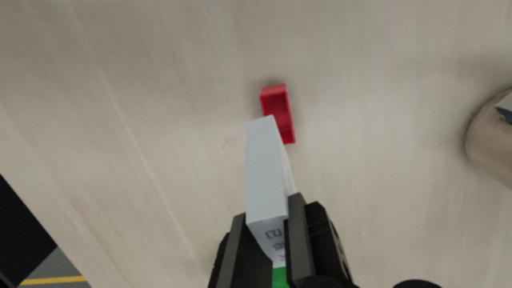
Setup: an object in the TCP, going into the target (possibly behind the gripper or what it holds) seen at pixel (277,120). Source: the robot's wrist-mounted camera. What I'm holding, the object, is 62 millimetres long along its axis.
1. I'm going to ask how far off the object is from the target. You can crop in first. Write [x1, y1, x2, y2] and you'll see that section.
[150, 18, 420, 288]
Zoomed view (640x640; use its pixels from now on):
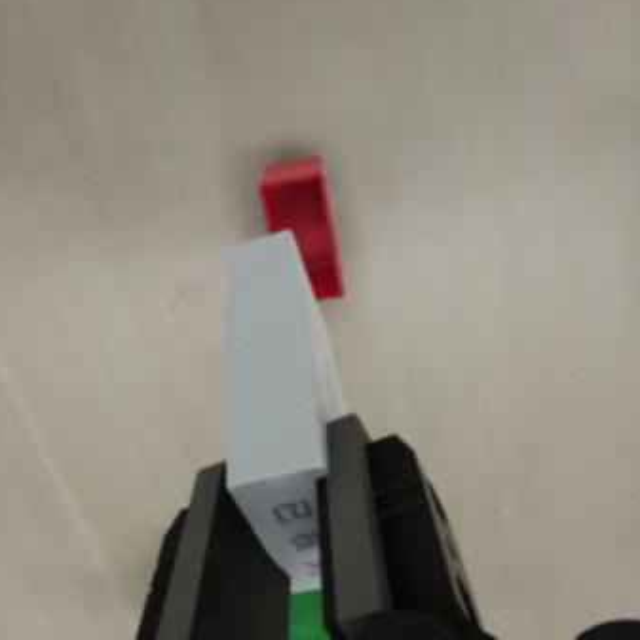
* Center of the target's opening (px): (302, 243)
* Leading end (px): (281, 296)
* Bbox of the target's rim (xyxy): [261, 176, 341, 303]
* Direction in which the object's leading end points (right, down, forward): [-0.02, -0.61, 0.79]
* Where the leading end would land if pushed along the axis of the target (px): (286, 253)
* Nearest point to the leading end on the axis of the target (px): (300, 284)
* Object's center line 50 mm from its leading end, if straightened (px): (265, 428)
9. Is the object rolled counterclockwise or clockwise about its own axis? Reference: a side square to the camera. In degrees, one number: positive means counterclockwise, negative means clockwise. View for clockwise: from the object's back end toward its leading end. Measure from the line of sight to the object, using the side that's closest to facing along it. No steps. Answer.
12
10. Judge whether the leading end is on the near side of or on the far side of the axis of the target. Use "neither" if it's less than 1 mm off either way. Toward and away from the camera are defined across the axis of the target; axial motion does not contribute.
Far side
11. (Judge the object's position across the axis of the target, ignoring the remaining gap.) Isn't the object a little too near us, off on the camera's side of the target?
No
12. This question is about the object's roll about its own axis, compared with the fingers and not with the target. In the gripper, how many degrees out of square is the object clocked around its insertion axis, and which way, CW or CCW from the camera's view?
9° CW
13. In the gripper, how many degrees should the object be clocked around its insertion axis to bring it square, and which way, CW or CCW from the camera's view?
9° CCW
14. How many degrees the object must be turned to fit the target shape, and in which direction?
6° clockwise
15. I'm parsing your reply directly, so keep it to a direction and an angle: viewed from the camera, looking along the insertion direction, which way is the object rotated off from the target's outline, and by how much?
counterclockwise 6°
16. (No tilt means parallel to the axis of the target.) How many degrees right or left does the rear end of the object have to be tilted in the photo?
7° left.
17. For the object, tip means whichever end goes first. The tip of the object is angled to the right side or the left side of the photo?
It is angled to the left side.
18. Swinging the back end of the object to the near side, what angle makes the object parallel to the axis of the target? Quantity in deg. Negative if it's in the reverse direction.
11
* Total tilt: 13°
